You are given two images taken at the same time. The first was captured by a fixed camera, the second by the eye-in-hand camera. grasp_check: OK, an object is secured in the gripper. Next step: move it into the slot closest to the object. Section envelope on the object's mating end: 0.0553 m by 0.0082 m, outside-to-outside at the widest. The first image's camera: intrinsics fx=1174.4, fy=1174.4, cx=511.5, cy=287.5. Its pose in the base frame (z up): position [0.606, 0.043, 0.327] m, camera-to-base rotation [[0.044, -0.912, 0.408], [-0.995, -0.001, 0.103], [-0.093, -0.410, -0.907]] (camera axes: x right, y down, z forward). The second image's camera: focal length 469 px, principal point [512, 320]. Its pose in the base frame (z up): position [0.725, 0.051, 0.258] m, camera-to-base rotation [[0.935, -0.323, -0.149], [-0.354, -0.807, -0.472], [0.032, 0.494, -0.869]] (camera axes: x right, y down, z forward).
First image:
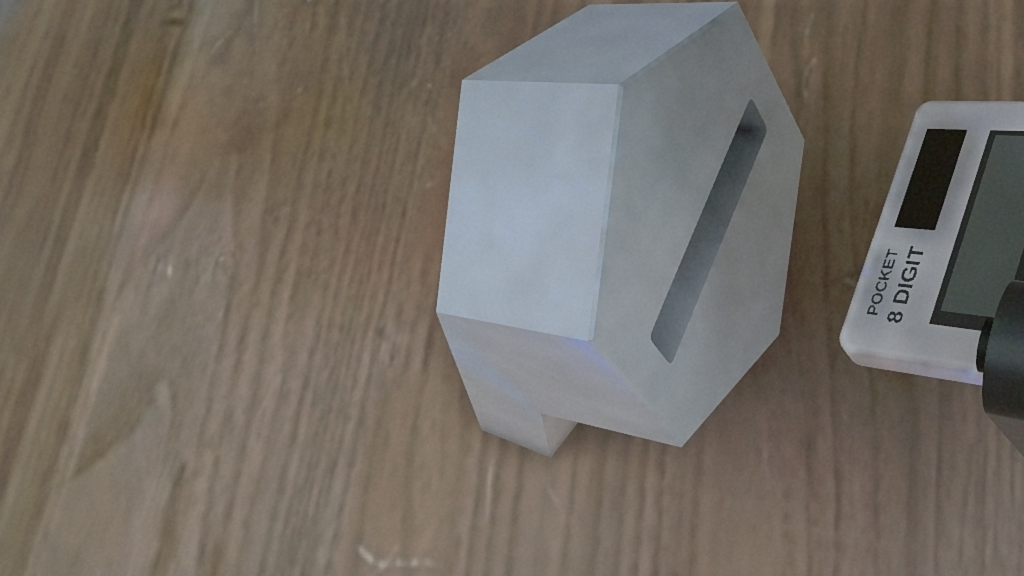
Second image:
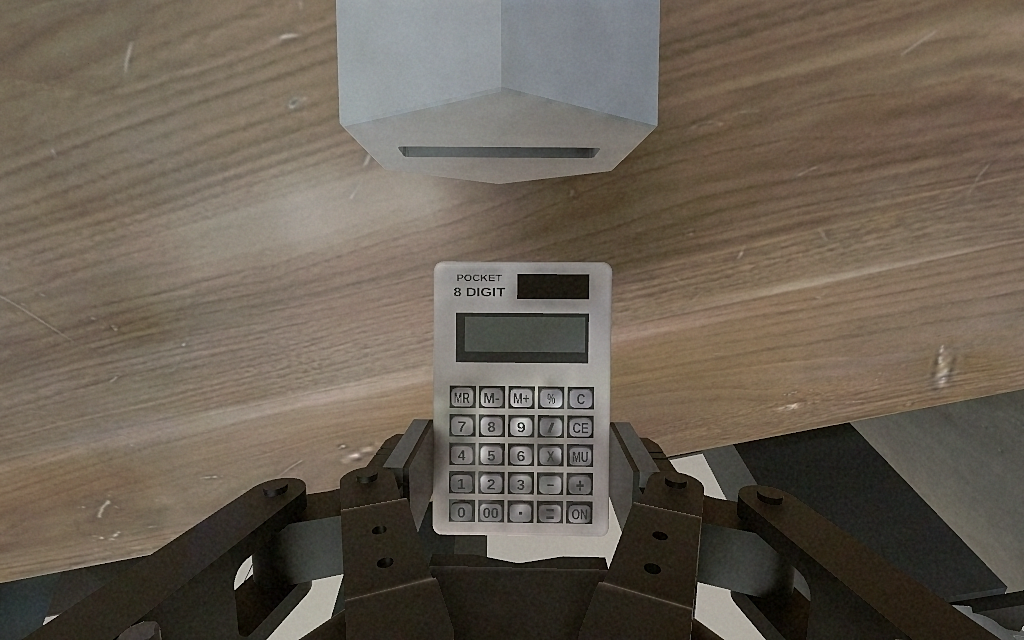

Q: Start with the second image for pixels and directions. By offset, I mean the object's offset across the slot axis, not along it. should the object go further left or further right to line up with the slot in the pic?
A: further left
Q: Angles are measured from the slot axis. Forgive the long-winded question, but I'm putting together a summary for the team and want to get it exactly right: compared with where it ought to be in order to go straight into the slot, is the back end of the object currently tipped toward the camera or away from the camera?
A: Toward
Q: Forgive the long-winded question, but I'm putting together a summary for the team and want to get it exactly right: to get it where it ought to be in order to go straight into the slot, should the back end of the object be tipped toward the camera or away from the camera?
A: Away
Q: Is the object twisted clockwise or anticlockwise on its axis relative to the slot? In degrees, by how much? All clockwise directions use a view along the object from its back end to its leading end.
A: 3° anticlockwise
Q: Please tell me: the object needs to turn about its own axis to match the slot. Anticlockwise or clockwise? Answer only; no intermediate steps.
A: Clockwise
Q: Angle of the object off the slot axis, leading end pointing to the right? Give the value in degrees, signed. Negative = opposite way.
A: 1
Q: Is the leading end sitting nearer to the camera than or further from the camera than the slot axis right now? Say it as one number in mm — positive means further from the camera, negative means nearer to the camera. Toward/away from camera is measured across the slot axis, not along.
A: 6
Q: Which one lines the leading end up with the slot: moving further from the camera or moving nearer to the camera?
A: Nearer
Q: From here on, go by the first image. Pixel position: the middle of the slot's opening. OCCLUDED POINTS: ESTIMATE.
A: [711, 227]
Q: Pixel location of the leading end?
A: [884, 228]
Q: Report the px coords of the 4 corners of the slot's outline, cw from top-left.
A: [750, 95], [767, 129], [670, 365], [648, 337]
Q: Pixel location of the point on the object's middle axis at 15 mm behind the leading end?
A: [961, 234]
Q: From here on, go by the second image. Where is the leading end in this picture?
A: [522, 262]
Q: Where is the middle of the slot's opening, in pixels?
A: [499, 152]
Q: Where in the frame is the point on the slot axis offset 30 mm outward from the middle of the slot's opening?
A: [500, 253]
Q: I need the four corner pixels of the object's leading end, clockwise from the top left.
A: [434, 260], [611, 261], [607, 264], [438, 263]
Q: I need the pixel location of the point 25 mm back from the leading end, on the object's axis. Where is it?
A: [522, 341]
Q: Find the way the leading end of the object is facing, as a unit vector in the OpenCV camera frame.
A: [0.01, -1.00, -0.01]
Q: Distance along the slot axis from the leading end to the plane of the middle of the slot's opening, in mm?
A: 32 mm
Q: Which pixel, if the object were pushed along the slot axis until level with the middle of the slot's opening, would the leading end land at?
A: [522, 157]
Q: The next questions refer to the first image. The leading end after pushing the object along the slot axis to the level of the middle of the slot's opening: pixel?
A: [732, 213]
